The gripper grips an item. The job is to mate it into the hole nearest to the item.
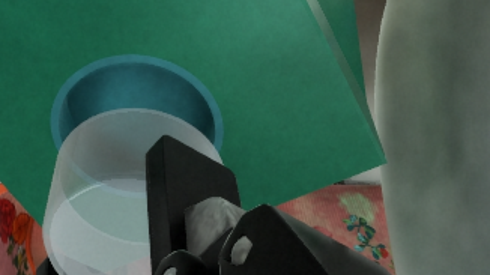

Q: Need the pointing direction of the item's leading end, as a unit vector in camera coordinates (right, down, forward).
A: [0.06, -0.58, 0.81]
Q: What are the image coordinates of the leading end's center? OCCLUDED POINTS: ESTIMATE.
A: (140, 180)
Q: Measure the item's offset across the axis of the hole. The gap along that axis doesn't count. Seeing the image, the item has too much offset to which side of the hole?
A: The right
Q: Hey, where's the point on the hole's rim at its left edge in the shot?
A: (57, 122)
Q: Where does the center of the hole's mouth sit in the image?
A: (136, 131)
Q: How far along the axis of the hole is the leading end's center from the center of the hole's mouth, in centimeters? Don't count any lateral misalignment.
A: 2.8 cm
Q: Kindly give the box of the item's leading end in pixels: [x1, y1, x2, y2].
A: [56, 107, 226, 245]
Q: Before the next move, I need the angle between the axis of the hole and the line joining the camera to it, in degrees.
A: 36
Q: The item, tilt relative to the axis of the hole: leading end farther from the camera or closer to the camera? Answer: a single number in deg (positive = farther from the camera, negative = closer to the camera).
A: +1
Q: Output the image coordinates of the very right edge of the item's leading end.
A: (226, 191)
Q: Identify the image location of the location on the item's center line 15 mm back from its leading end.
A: (135, 218)
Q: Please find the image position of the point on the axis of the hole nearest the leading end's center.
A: (129, 192)
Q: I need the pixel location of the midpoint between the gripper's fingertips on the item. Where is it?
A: (131, 214)
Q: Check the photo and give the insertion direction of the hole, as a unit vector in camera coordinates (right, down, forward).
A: [0.04, -0.60, 0.80]
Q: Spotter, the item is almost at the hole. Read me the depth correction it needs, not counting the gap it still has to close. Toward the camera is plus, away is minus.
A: -5 mm
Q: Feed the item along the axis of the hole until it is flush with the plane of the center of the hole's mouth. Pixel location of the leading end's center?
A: (146, 120)
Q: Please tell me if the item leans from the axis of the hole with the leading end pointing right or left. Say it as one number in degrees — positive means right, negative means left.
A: +1
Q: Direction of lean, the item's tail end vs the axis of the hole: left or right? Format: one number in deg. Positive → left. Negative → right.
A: +1
